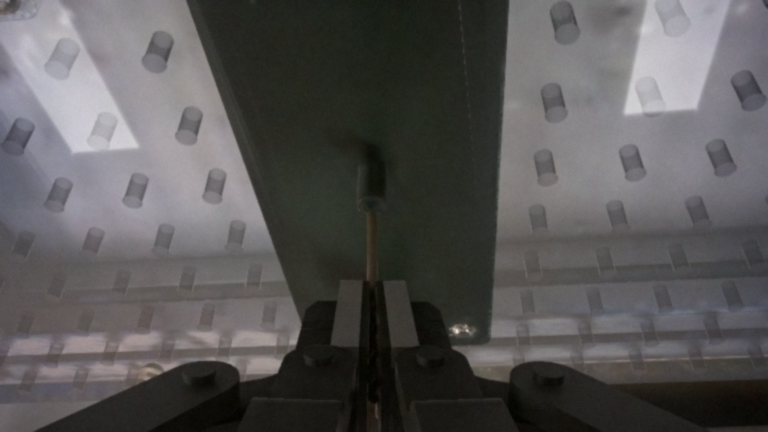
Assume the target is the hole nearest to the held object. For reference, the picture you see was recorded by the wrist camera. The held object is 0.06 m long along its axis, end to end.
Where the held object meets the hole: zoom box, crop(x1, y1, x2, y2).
crop(300, 180, 460, 340)
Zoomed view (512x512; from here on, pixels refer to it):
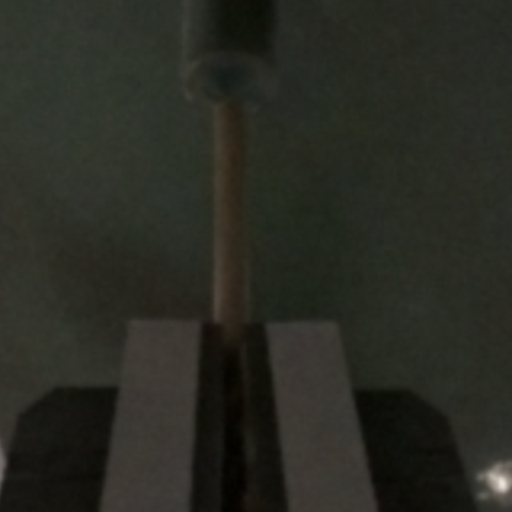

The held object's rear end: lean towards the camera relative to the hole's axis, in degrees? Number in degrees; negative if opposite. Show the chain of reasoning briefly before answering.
If it were straight, the held object would be seen about 50° from end-on
It's seen about 37° from end-on
Its rear end leans 50 - 37 = 13° nearer to the camera, so its leading end points further from the camera
Answer: 13

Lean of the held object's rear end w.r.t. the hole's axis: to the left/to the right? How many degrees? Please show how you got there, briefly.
Leading end at x=230, y=109
30 mm back along its center line: x=231, y=364
If it were straight, that would be at x=221, y=424
The difference has a component of 8.9 px to the right
At about 13.94 px/mm, that's 8.9 / 13.94 = 0.6 mm
Its rear end leans asin(0.6 / 30) = 1° that way, so its leading end points to the left
Answer: Right, 1°
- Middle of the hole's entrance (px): x=229, y=86
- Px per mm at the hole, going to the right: 12.1
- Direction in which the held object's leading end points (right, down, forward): [-0.02, -0.60, 0.80]
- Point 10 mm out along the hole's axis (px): x=226, y=181
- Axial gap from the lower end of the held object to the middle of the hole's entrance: 2.6 mm
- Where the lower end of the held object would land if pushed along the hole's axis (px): x=230, y=85
